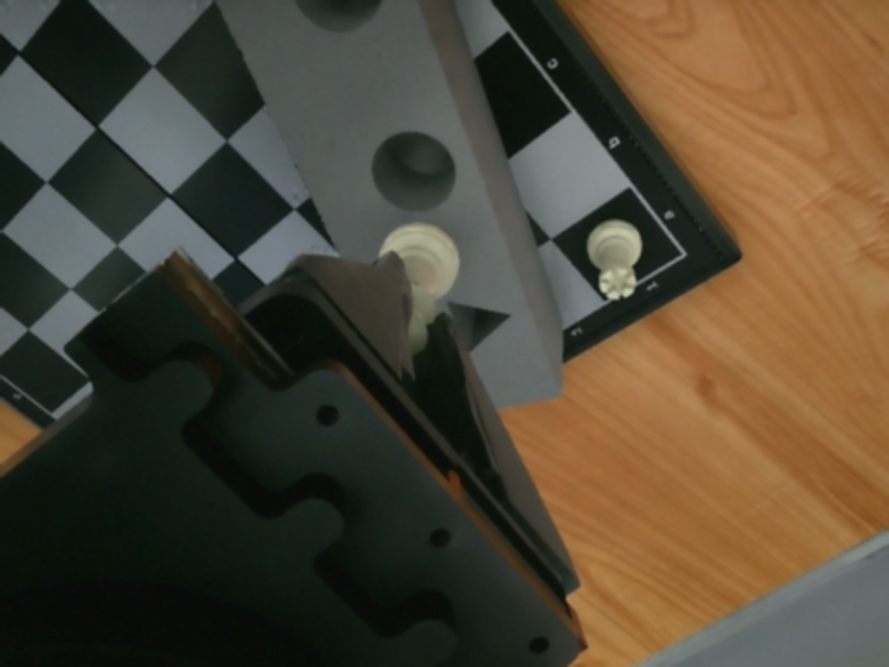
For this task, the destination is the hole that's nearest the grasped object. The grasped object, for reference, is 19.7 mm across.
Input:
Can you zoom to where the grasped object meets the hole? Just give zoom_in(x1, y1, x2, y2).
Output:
zoom_in(280, 70, 520, 310)
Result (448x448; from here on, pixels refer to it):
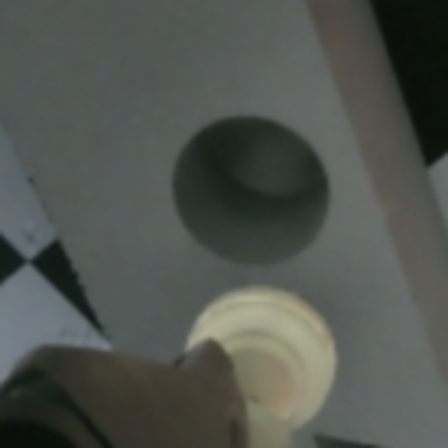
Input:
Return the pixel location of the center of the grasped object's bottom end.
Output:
(262, 354)
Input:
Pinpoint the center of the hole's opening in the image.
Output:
(250, 193)
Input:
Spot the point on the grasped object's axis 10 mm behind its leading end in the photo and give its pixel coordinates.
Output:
(252, 387)
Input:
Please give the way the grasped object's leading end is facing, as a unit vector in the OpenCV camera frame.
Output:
[0.10, -0.50, 0.86]
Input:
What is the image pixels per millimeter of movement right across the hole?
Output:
6.9
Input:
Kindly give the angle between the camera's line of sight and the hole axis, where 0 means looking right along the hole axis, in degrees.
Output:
25°
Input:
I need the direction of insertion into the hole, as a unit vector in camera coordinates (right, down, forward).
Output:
[0.13, -0.56, 0.82]
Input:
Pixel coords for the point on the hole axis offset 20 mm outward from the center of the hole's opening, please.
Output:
(227, 252)
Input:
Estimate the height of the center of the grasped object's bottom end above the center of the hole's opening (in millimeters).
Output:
30.4 mm
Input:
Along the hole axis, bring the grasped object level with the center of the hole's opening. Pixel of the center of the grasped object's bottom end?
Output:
(293, 255)
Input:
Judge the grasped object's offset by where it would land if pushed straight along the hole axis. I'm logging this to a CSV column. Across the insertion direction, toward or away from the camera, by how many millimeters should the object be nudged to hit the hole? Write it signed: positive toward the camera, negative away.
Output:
7.2
